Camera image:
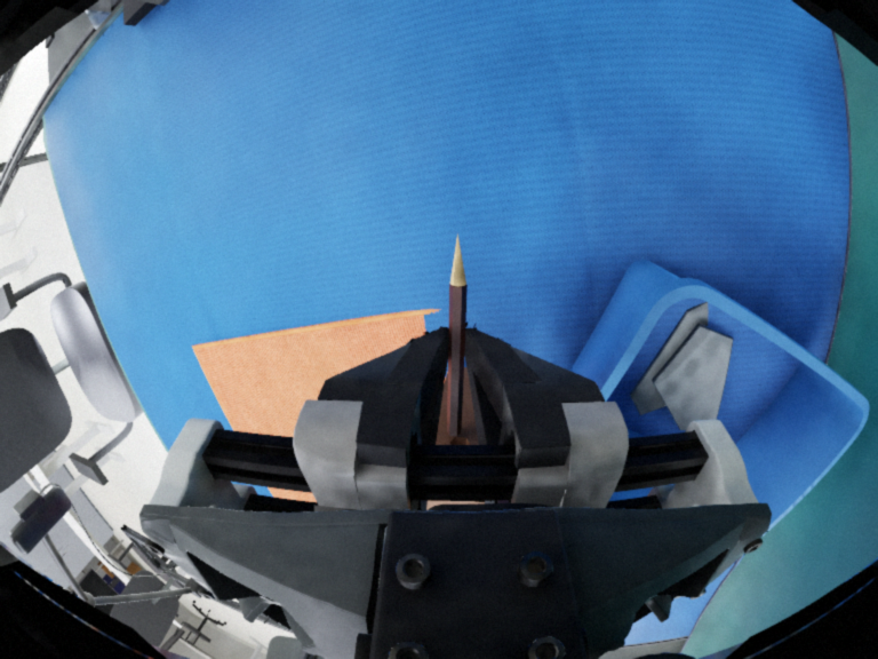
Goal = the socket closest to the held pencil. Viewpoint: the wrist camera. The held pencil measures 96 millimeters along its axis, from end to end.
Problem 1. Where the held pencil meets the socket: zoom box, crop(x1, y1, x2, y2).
crop(390, 360, 510, 480)
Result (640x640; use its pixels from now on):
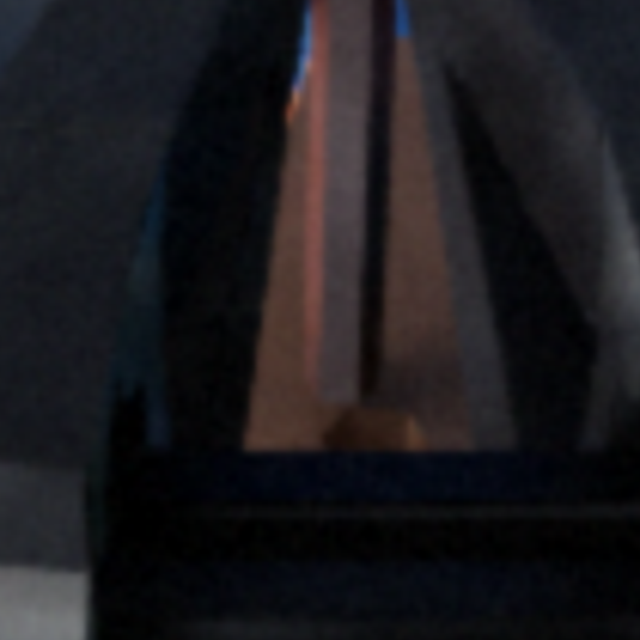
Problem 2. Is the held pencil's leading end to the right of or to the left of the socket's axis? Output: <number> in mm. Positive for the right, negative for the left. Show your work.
Leading end at [341, 384], socket at [374, 443]
Gap along the axis ≈ 2.3 mm
Pushed straight in, it lands at [340, 402]
Its miss has a component of 36.6 px to the left
Scale that way ≈ 10.99 px/mm
Offset = 36.6 / 10.99 = 3.3 mm
=> -3.3
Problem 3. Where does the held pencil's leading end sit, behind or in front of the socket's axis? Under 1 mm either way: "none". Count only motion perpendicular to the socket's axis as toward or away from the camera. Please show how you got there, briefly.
Leading end at [341, 384], socket at [374, 443]
Gap along the axis ≈ 2.3 mm
Pushed straight in, it lands at [340, 402]
Its miss has a component of 38.7 px away from the viewer
Scale that way ≈ 7.28 px/mm
Offset = 38.7 / 7.28 = 5.3 mm
=> behind
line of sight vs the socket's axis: 47°
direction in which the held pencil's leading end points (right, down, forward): [-0.01, 0.89, 0.45]
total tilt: 1°
